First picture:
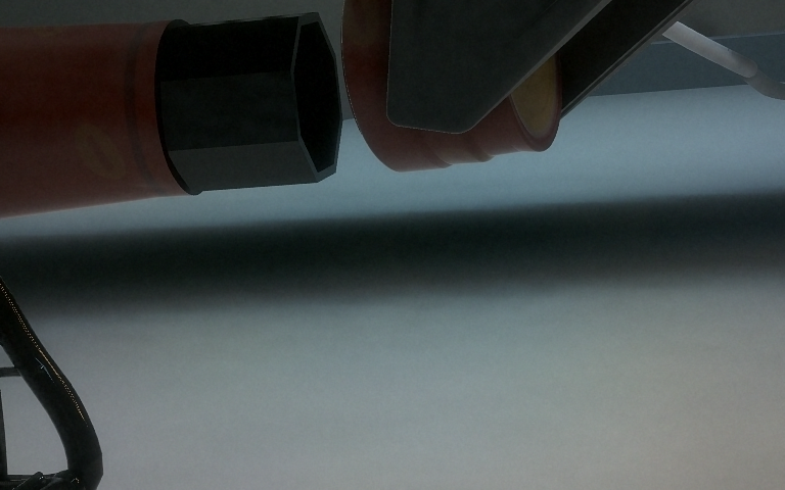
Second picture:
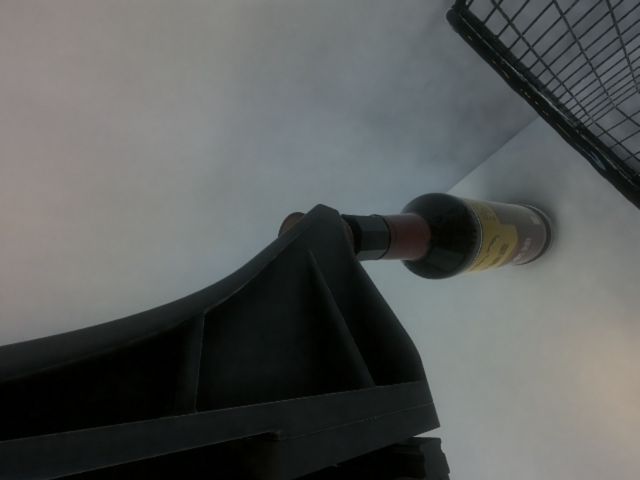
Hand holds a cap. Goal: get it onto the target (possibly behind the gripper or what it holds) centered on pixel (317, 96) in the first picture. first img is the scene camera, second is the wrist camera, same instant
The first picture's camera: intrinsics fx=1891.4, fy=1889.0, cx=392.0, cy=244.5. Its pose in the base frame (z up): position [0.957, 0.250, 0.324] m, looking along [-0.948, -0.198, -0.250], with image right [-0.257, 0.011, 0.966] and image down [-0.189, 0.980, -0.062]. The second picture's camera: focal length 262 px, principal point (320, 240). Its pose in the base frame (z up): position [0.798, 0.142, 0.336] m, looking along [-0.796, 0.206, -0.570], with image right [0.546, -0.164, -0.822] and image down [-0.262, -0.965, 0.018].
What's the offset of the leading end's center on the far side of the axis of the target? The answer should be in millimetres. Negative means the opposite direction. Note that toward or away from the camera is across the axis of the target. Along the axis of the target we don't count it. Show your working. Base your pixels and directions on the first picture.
The first picture: leading end at (376, 70), target at (317, 96)
The second picture: leading end at (332, 244), target at (345, 237)
Let g be the gap along the axis, d the offset away from the first picture's camera, and s the offset downward in the first picture
s ≈ -3.2 mm
In the first picture it looks 9.2 mm out along the axis: 0.96 g + 0.28 d = 9.2
In the second picture it looks 3.6 mm across the axis (down is positive): 0.53 d - 0.85 s = 3.6
Solving: g = 9.1 mm, d = 1.7 mm
So: 1.7

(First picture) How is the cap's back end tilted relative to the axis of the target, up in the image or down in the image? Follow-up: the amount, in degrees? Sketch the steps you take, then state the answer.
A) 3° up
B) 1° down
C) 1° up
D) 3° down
Leading end at (376, 70)
10 mm back along its center line: (438, 60)
If it were straight, that would be at (440, 64)
The difference has a component of 4.0 px up in the image
At about 6.67 px/mm, that's 4.0 / 6.67 = 0.6 mm
Its back end leans asin(0.6 / 10) = 3° that way, so its leading end points down in the image
So: A

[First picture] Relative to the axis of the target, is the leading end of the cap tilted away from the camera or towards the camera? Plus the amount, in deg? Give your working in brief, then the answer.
Leading end at (376, 70)
10 mm back along its center line: (438, 60)
If it were straight, that would be at (440, 64)
The difference has a component of 1.7 px towards the camera
At about 1.46 px/mm, that's 1.7 / 1.46 = 1.2 mm
Its back end leans asin(1.2 / 10) = 7° that way, so its leading end points away from the camera
So: away, 7°
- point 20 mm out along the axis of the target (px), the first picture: (445, 85)
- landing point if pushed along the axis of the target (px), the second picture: (346, 244)
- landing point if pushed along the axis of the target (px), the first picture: (319, 75)

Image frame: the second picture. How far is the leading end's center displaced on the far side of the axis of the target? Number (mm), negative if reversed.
-0.2
